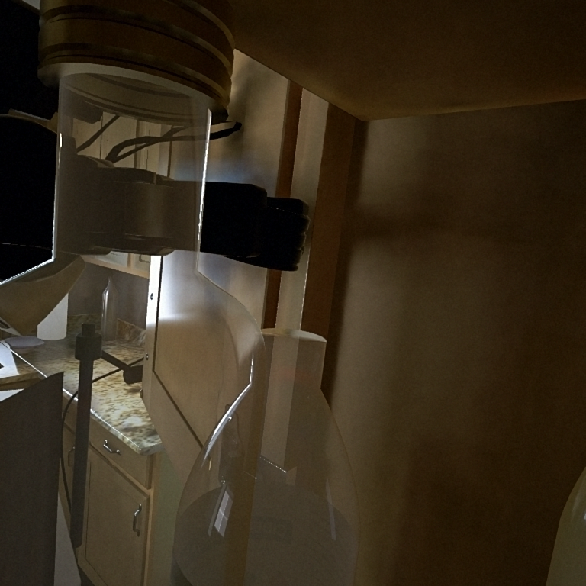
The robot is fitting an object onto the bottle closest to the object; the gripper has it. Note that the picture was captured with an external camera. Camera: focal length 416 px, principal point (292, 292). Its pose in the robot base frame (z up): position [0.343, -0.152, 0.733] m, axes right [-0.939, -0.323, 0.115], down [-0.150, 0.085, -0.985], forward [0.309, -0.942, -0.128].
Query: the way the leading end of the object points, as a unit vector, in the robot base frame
[0.14, -0.02, -0.99]

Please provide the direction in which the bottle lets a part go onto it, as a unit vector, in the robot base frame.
[0.00, 0.00, -1.00]

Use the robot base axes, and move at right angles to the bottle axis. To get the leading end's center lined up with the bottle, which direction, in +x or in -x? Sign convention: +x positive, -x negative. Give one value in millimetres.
-15.4

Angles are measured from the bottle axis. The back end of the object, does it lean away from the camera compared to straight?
No

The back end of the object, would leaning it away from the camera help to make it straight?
Yes

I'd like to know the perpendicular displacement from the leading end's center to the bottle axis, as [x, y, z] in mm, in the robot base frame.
[-15.4, -0.9, 0.0]

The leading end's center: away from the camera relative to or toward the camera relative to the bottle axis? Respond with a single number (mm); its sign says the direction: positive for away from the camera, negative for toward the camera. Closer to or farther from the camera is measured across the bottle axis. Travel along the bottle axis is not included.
4.6

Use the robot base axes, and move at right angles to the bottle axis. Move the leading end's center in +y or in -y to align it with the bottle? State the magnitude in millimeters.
-y, 0.9 mm

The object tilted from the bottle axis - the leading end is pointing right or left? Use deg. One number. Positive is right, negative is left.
-7

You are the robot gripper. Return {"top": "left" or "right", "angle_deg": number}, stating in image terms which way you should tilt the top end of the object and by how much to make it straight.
{"top": "left", "angle_deg": 7}
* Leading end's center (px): (256, 260)
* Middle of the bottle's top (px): (290, 336)
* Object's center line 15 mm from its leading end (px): (266, 217)
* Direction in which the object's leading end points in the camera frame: [-0.24, 0.95, 0.19]
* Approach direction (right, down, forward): [-0.11, 0.99, 0.13]
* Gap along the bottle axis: 24.8 mm
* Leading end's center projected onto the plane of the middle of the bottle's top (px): (249, 329)
